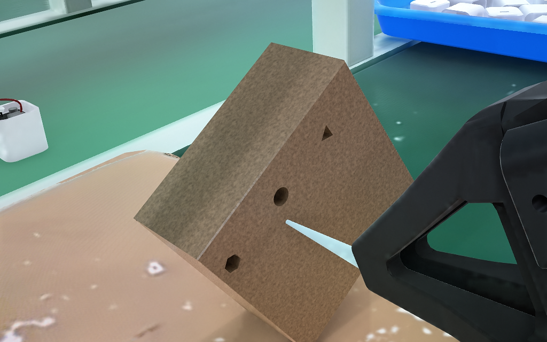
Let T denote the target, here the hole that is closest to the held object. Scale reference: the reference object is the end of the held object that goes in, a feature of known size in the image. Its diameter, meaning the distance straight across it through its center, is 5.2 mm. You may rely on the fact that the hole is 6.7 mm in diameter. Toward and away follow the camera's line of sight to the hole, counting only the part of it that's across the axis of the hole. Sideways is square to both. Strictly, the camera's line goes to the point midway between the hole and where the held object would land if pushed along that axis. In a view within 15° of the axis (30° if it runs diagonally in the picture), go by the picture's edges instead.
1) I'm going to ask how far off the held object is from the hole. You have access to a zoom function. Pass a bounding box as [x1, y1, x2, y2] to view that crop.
[260, 160, 360, 260]
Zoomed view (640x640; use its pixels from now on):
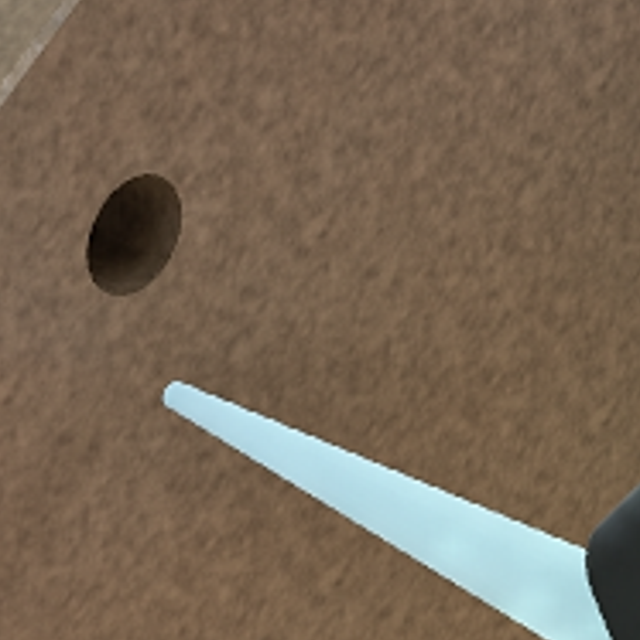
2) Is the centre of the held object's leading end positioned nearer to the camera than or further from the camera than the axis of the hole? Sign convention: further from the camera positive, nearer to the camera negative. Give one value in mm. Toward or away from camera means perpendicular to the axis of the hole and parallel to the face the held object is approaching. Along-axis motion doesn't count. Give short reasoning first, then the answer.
Leading end at (173,393), hole at (134,235)
Gap along the axis ≈ 3.0 mm
Pushed straight in, it lands at (133,373)
Its miss has a component of 60.1 px further from the camera
Scale that way ≈ 12.58 px/mm
Offset = 60.1 / 12.58 = 4.8 mm
Final answer: 4.8
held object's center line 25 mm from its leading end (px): (533,578)
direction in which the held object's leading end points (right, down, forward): [-0.67, -0.30, 0.68]
